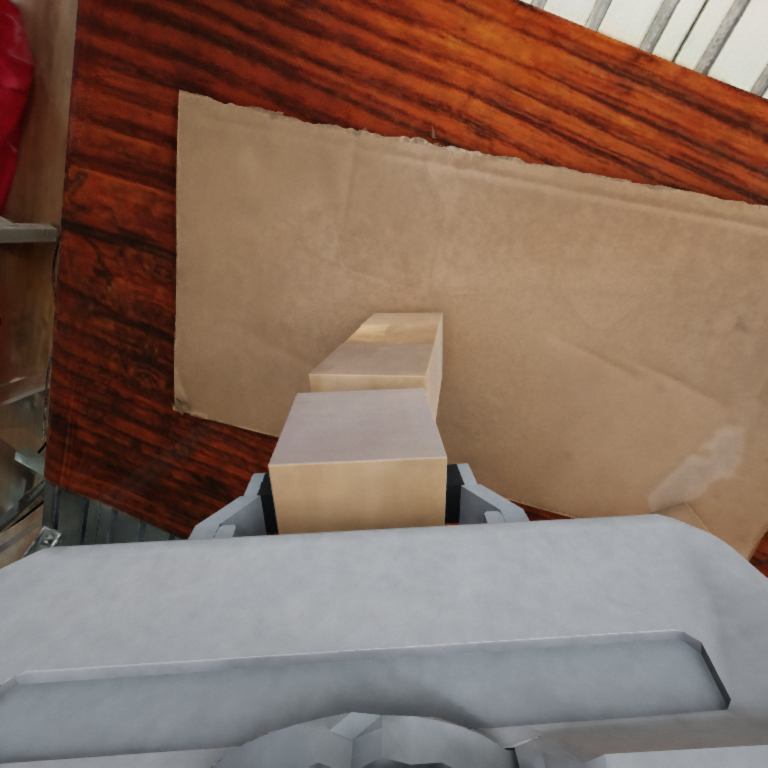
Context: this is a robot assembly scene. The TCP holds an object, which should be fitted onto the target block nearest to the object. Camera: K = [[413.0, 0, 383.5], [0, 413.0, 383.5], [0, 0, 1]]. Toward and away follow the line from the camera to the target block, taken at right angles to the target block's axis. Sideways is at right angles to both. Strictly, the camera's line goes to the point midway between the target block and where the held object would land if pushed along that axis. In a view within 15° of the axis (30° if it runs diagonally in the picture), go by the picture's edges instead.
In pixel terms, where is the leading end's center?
(363,447)

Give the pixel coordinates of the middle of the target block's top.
(368,432)

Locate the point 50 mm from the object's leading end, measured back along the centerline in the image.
(361,516)

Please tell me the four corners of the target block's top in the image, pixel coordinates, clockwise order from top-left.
(307,373), (426,375), (427,488), (319,481)

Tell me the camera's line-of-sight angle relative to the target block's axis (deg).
30°

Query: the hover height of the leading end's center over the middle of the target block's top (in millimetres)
9.2 mm

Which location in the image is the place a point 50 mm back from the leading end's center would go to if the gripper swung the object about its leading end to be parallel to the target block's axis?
(333,512)

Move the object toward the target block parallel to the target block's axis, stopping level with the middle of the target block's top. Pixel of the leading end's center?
(367,438)

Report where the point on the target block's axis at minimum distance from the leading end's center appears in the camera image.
(364,440)

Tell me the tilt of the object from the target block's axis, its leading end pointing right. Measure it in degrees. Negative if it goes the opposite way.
-12

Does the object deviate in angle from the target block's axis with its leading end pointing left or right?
Left

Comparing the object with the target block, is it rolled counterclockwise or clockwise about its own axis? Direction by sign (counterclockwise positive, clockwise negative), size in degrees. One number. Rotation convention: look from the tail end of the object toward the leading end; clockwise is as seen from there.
-1

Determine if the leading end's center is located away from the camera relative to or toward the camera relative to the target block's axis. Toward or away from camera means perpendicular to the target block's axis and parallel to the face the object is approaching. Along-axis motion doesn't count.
Away

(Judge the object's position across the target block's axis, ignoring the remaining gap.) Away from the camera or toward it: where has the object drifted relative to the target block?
Away from it

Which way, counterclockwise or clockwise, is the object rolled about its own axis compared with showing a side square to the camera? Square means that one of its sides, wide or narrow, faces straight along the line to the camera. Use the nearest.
Counterclockwise
